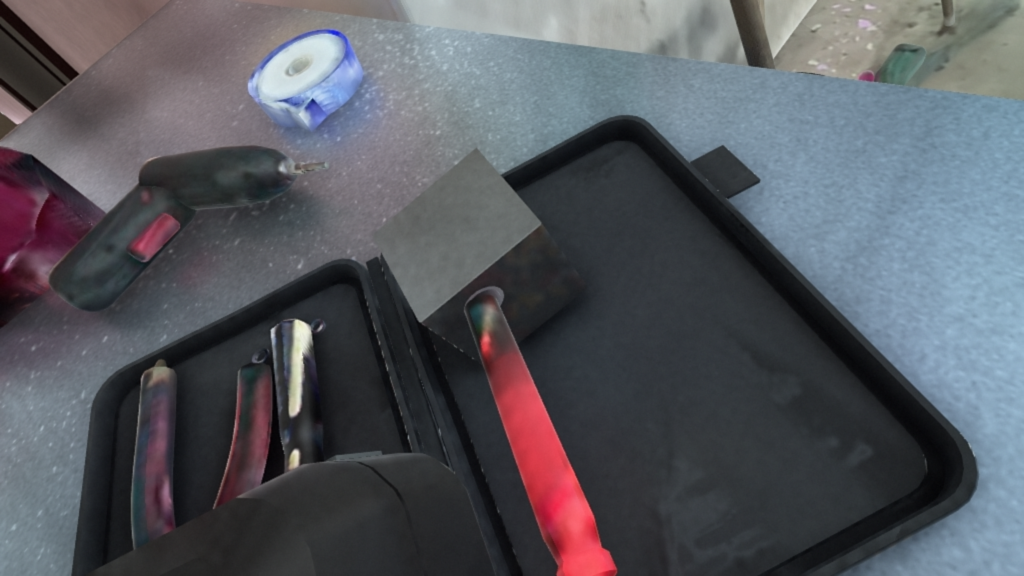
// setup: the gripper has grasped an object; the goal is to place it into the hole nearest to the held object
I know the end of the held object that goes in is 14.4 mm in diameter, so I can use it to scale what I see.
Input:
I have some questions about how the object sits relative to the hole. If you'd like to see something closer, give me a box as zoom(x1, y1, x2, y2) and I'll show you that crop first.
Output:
zoom(350, 210, 610, 470)
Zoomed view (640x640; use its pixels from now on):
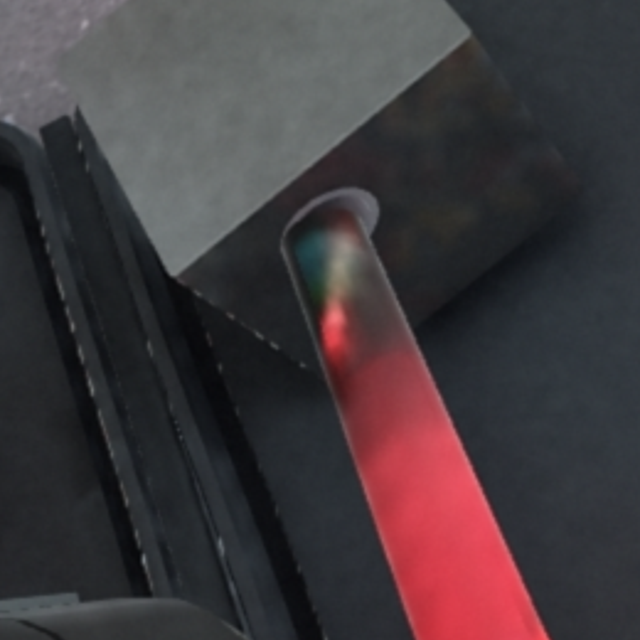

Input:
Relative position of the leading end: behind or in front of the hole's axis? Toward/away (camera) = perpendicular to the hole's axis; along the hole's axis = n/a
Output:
in front

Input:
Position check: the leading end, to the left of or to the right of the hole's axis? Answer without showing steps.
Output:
left

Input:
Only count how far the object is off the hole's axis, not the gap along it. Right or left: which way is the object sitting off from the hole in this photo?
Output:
left

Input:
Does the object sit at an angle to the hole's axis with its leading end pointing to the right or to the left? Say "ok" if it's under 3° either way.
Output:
right

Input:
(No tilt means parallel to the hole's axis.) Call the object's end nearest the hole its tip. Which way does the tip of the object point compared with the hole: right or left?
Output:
Right

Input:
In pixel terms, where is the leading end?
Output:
[322, 236]

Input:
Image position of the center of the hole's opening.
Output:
[330, 229]

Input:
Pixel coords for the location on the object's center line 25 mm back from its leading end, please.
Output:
[374, 367]

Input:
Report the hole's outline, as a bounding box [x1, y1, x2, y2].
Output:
[289, 195, 370, 262]

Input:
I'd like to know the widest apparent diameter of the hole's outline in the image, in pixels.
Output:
91

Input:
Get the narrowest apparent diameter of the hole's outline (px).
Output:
55

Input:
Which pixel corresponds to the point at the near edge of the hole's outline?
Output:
[315, 205]

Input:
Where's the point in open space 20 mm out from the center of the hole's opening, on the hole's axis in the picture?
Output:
[385, 312]

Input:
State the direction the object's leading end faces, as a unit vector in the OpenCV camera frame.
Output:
[-0.33, -0.73, 0.60]

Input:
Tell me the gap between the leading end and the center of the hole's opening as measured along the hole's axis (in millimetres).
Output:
13

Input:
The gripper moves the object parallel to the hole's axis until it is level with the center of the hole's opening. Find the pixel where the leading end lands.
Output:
[285, 180]
